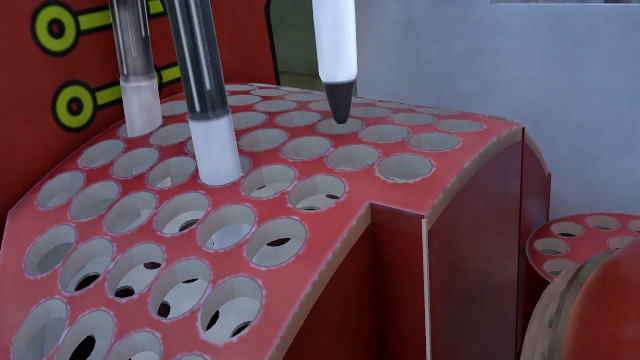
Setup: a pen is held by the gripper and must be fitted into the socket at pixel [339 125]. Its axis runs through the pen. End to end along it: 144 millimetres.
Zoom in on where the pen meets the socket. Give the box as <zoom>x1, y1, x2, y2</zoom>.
<zoom>250, 10, 430, 190</zoom>
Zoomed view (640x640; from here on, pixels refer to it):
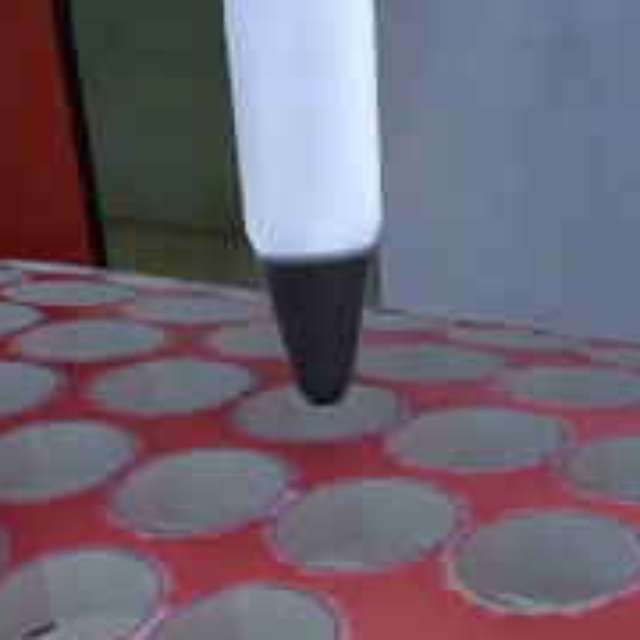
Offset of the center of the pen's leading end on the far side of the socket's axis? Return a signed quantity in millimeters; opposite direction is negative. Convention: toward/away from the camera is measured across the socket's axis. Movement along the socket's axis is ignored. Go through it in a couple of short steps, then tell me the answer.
Bottom at [325, 402], socket at [318, 411]
Gap along the axis ≈ 2.9 mm
Pushed straight in, it lands at [327, 437]
Its miss has a component of 27.3 px closer to the camera
Scale that way ≈ 4.24 px/mm
Offset = 27.3 / 4.24 = 6.4 mm
Final answer: -6.4
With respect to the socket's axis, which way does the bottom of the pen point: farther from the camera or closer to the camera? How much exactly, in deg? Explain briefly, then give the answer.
Bottom at [325, 402]
20 mm back along its center line: [307, 136]
If it were straight, that would be at [307, 141]
The difference has a component of 6.5 px farther from the camera
At about 2.93 px/mm, that's 6.5 / 2.93 = 2.2 mm
Its back end leans asin(2.2 / 20) = 6° that way, so its bottom points closer to the camera
Final answer: closer, 6 degrees
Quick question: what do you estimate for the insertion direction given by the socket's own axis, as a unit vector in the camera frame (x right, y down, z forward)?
[0.08, 0.91, 0.40]
